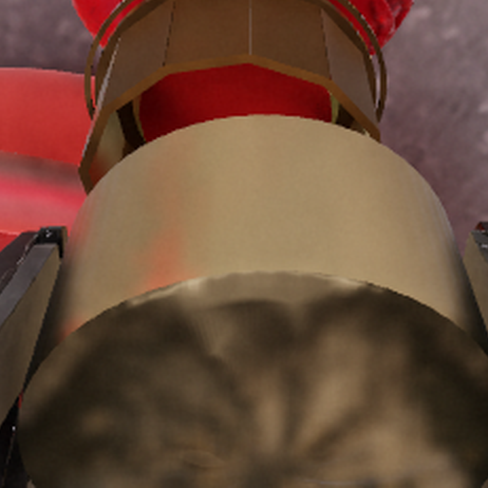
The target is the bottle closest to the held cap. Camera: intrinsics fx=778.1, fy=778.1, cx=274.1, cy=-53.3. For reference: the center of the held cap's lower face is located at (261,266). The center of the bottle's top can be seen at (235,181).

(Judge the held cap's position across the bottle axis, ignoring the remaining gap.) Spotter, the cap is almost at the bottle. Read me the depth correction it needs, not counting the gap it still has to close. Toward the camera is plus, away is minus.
+2.3 mm
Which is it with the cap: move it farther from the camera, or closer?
Move it closer to the camera, 2.3 mm.
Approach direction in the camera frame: [-0.02, -0.45, 0.89]
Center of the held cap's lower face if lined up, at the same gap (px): (233,253)
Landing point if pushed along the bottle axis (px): (260,194)
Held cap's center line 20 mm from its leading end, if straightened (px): (263,427)
